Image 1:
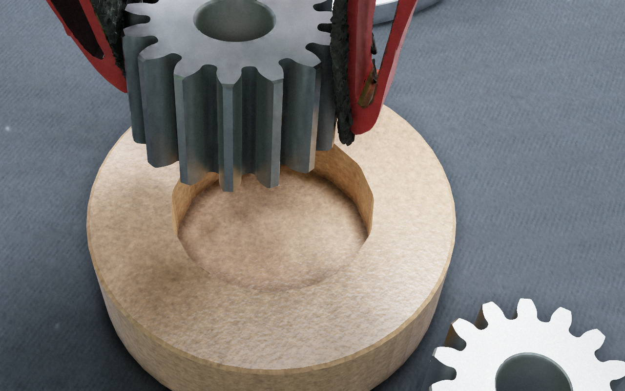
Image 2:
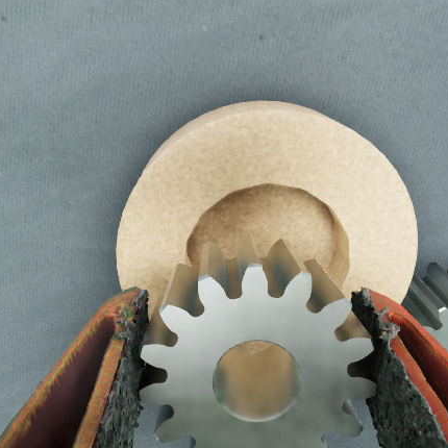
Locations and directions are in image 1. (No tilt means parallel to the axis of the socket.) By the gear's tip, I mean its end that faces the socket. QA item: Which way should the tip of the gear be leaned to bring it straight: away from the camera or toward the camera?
The tip should be leaned 10° away from the camera.
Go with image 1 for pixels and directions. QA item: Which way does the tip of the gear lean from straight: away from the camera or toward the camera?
The tip leans 10° toward the camera.
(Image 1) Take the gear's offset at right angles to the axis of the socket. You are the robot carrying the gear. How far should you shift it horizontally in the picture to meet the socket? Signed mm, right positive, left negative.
+7.8 mm
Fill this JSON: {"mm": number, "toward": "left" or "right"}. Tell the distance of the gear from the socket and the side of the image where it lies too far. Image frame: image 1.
{"mm": 7.8, "toward": "left"}
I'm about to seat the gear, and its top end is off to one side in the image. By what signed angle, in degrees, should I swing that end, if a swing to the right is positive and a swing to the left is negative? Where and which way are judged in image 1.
-2°
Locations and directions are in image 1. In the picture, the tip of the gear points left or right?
left
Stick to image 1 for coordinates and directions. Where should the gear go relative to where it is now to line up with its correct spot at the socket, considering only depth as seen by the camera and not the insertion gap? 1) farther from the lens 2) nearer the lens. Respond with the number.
2
